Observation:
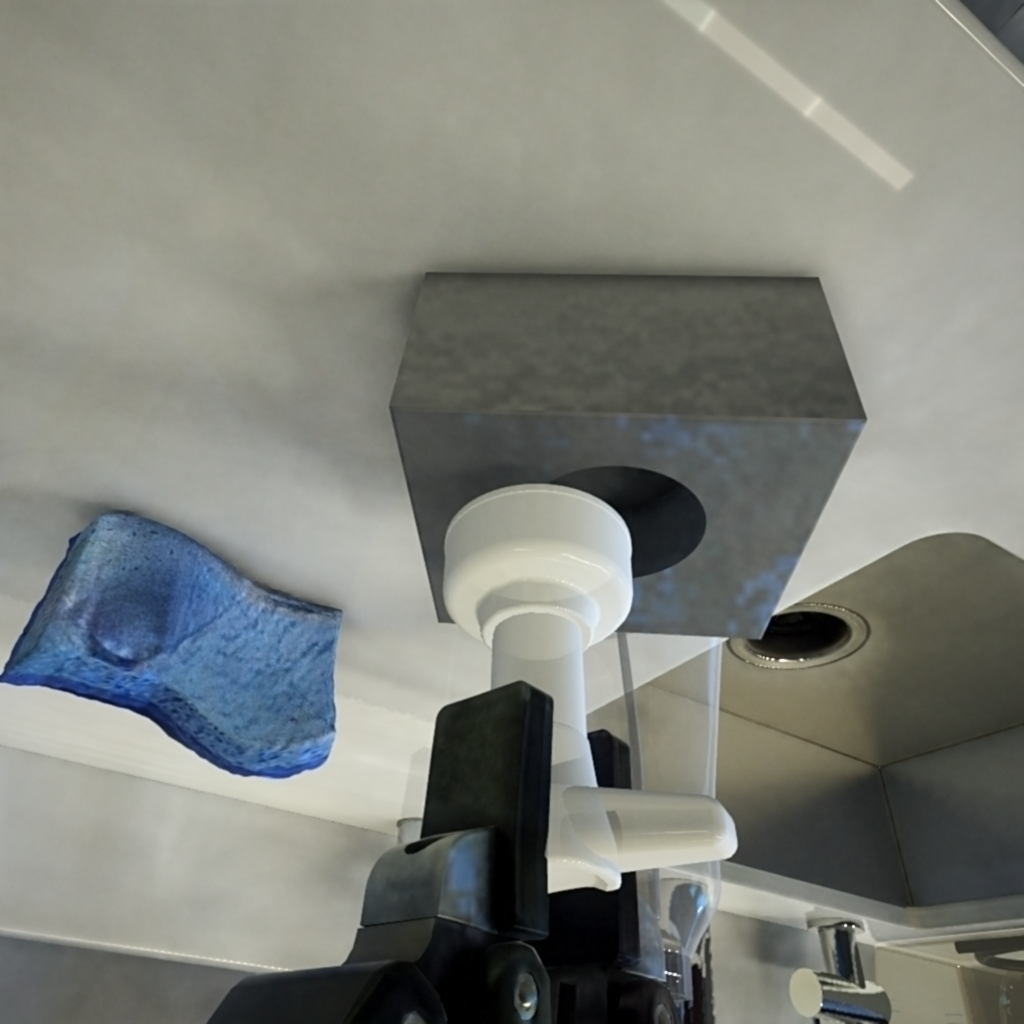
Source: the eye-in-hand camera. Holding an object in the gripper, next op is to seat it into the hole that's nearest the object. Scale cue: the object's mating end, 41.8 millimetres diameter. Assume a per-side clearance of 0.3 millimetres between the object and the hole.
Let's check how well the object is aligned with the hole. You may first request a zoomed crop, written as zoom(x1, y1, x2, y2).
zoom(320, 380, 820, 880)
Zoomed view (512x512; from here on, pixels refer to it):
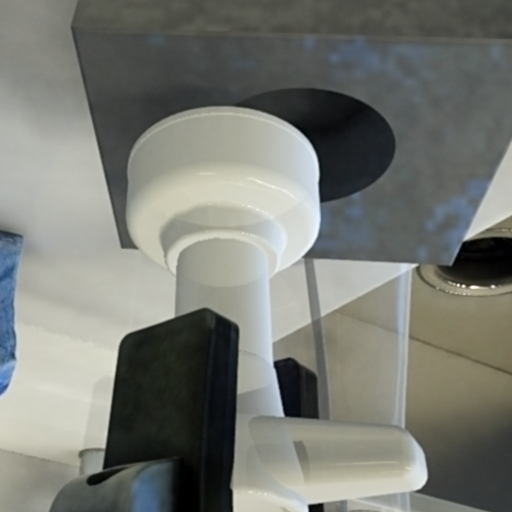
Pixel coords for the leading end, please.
(222, 171)
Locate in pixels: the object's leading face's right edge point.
(317, 171)
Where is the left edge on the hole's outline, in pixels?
(204, 149)
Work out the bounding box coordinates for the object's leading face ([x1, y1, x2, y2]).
[128, 105, 317, 226]
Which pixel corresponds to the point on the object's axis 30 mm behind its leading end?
(221, 291)
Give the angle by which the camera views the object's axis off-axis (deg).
51 deg
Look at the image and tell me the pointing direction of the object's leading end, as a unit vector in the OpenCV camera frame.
[0.03, -0.74, 0.67]
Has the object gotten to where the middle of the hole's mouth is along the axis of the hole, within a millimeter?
no
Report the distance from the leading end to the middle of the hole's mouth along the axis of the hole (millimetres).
7 mm
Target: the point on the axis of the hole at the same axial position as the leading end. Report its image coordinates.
(298, 176)
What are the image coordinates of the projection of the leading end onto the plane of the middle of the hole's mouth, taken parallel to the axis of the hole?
(224, 147)
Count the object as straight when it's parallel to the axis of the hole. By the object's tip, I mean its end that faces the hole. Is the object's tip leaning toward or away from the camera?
It's leaning away from the camera.
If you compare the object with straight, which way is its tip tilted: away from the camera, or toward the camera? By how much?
Away from the camera, 3 degrees
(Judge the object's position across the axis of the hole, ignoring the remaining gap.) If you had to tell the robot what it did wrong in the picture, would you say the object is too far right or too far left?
I'd say it's too far left.
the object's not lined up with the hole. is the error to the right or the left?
to the left
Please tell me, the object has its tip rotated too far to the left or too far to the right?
Too far to the left.
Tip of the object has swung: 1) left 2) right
1
